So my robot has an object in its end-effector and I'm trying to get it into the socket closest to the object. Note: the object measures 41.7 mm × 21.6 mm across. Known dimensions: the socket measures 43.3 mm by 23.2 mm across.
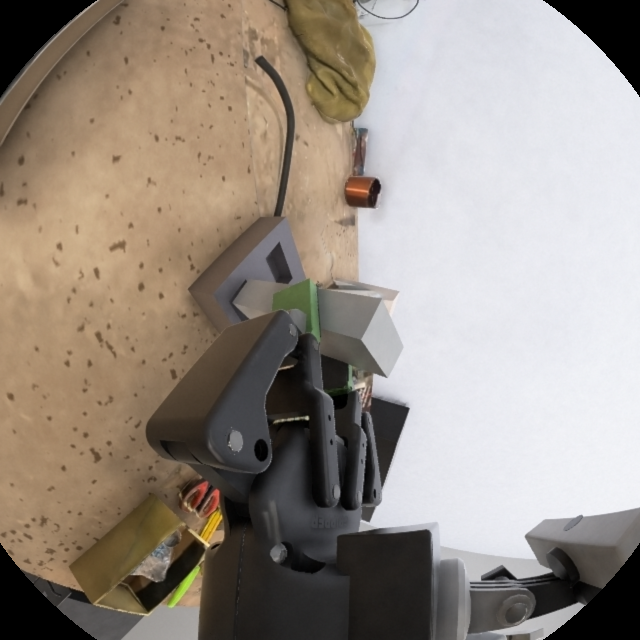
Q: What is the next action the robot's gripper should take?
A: Tilt the object's back end 17° away from the camera, pivoting on its leading end. Roll it 8° clockwise, as seen from its back end. Move the object 2 mm down in the image and 3 mm away from the camera. Then push it straight in.

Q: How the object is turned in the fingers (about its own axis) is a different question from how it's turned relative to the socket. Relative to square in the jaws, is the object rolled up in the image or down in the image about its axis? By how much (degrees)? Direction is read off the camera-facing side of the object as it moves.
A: down, 3°

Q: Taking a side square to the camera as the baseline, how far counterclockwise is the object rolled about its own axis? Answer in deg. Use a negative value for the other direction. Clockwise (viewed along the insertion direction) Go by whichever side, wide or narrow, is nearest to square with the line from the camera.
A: -26
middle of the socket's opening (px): (248, 309)
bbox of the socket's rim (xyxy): [227, 279, 265, 336]
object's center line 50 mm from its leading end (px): (301, 320)
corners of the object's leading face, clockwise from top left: (249, 279), (280, 313), (265, 334), (231, 301)
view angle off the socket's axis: 49°
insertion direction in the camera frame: [-0.88, -0.21, 0.43]
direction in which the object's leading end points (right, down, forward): [-0.72, -0.19, 0.67]
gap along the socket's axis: 11 mm
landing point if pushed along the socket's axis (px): (246, 305)
